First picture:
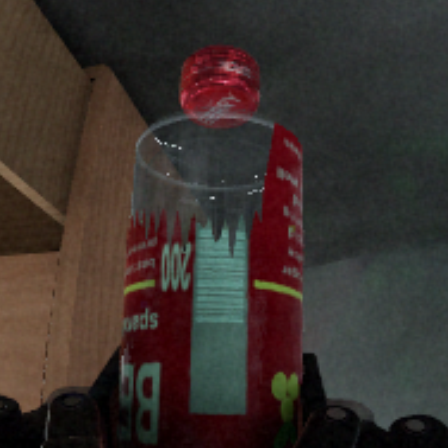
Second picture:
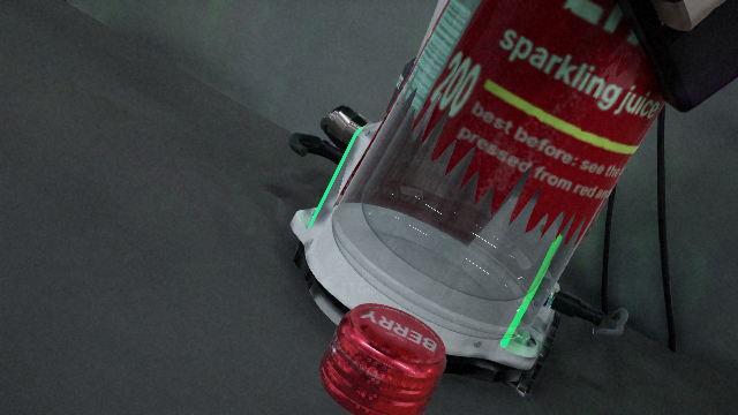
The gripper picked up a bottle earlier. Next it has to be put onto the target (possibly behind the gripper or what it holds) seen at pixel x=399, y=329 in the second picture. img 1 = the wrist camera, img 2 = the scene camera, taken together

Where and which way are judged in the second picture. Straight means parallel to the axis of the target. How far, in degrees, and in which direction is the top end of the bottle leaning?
3.9° to the right
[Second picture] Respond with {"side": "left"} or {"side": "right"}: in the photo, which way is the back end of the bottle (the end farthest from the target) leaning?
{"side": "right"}
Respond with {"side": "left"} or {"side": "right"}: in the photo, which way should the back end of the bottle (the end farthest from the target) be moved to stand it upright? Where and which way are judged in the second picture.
{"side": "left"}
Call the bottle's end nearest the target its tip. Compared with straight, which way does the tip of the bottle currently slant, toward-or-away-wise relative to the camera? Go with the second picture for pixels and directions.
Toward the camera
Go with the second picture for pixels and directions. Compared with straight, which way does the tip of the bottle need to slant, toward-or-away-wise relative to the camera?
Away from the camera
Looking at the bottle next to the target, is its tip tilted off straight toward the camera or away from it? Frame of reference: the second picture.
Its tip is tilted off toward the camera.
